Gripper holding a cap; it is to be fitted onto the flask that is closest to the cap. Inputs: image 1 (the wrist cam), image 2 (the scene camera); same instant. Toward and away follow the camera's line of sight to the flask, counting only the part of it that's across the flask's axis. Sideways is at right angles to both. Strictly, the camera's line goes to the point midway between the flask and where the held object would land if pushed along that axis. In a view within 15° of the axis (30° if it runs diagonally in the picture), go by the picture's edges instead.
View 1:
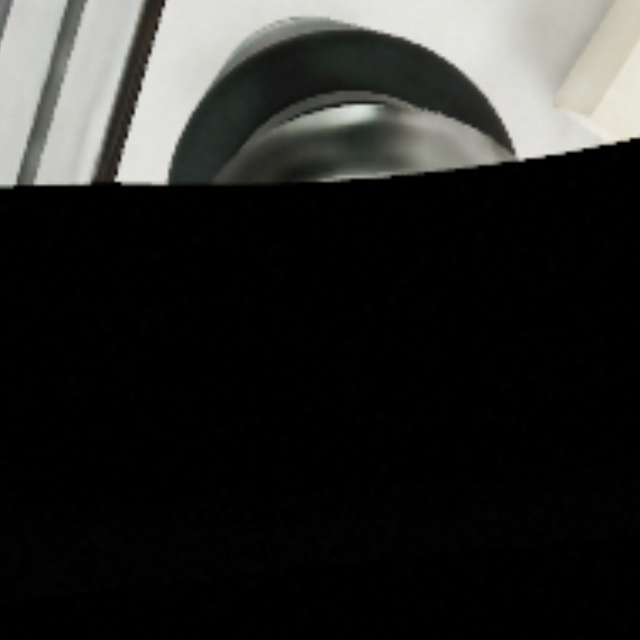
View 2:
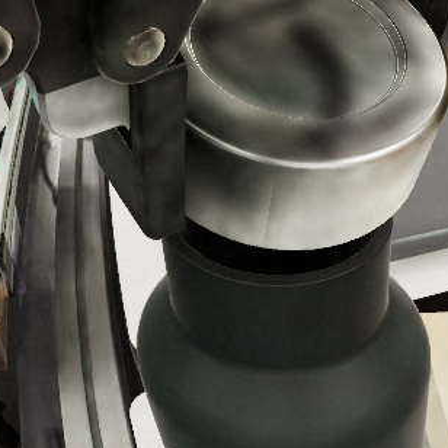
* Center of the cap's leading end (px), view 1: (372, 271)
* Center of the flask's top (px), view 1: (360, 246)
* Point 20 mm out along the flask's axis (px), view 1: (370, 271)
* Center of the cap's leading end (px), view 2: (277, 123)
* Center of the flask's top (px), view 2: (275, 205)
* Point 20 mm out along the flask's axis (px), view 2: (275, 115)
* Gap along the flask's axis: 18.5 mm
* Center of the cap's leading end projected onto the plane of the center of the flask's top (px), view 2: (277, 205)
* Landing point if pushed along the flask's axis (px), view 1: (363, 247)
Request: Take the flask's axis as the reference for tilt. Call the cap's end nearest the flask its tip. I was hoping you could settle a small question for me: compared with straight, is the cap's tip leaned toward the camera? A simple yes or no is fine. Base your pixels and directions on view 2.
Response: No
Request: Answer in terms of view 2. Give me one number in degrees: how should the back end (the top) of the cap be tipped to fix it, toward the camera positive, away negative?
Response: -20°
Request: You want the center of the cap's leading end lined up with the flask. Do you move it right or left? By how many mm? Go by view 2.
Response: Left, 0.5 mm
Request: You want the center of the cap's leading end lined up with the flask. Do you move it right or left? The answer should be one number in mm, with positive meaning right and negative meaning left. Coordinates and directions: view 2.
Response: -0.5
